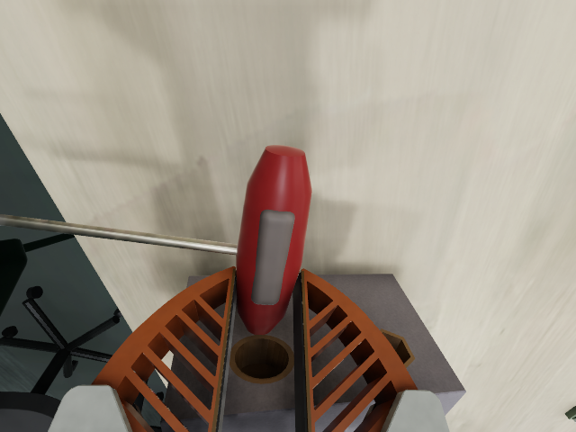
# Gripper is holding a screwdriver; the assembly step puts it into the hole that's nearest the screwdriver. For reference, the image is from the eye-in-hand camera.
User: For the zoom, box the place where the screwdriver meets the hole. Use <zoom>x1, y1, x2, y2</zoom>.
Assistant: <zoom>160, 170, 410, 420</zoom>
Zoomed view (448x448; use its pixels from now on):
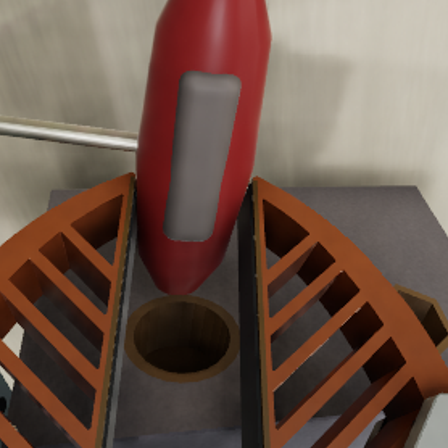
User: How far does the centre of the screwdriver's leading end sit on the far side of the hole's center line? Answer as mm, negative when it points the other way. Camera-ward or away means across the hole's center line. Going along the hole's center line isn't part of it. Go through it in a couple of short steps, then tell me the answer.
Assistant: Leading end at (176, 282), hole at (182, 335)
Gap along the axis ≈ 11.9 mm
Pushed straight in, it lands at (173, 310)
Its miss has a component of 23.9 px away from the camera
Scale that way ≈ 3.59 px/mm
Offset = 23.9 / 3.59 = 6.7 mm
Answer: +6.7
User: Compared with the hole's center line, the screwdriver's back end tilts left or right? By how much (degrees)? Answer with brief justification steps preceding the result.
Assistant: Leading end at (176, 282)
50 mm back along its center line: (200, 127)
If it were straight, that would be at (195, 125)
The difference has a component of 4.8 px right
At about 4.97 px/mm, that's 4.8 / 4.97 = 1.0 mm
Its back end leans asin(1.0 / 50) = 1° that way, so its leading end points left
Answer: right, 1°
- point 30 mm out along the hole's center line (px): (193, 258)
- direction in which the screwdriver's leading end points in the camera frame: [-0.15, 0.83, 0.53]
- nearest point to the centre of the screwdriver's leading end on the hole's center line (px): (186, 307)
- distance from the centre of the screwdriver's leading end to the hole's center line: 7.4 mm
